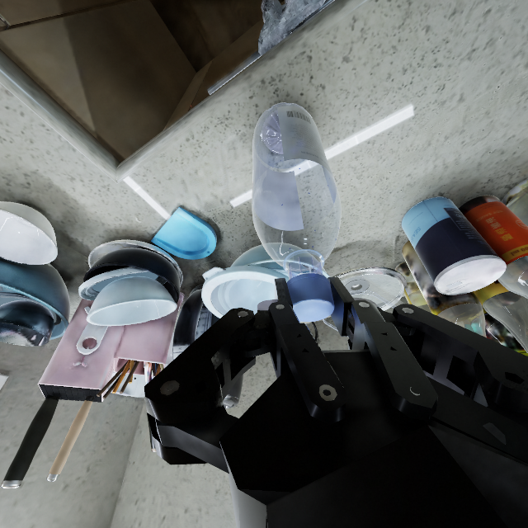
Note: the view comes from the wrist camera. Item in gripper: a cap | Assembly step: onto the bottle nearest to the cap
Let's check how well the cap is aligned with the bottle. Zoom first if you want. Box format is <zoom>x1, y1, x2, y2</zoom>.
<zoom>250, 230, 350, 330</zoom>
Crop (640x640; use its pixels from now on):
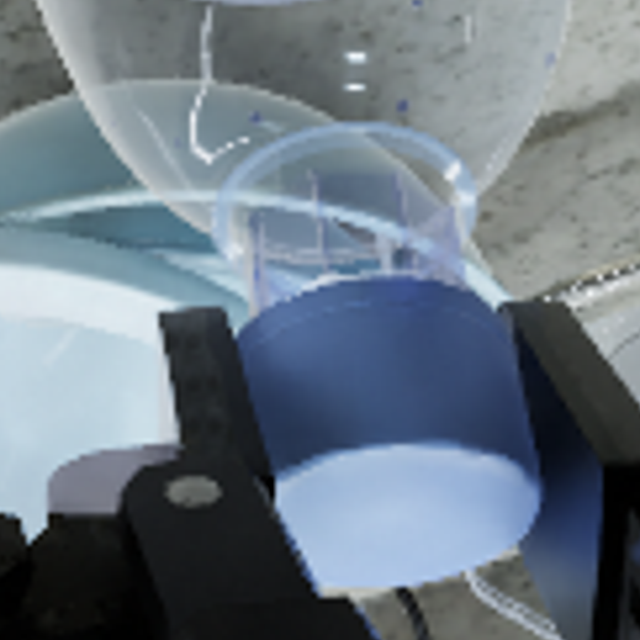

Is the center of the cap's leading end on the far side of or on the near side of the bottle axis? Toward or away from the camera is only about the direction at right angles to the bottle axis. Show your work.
Leading end at (365, 363), bottle at (361, 338)
Gap along the axis ≈ 7.2 mm
Pushed straight on, it lands at (357, 307)
Its miss has a component of 30.9 px to the near side
Scale that way ≈ 5.5 px/mm
Offset = 30.9 / 5.5 = 5.6 mm
=> near side
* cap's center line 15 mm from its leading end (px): (384, 490)
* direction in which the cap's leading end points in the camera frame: [-0.02, -0.77, 0.64]
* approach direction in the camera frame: [-0.01, -0.76, 0.65]
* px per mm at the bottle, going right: 9.3
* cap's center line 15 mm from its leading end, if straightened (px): (384, 488)
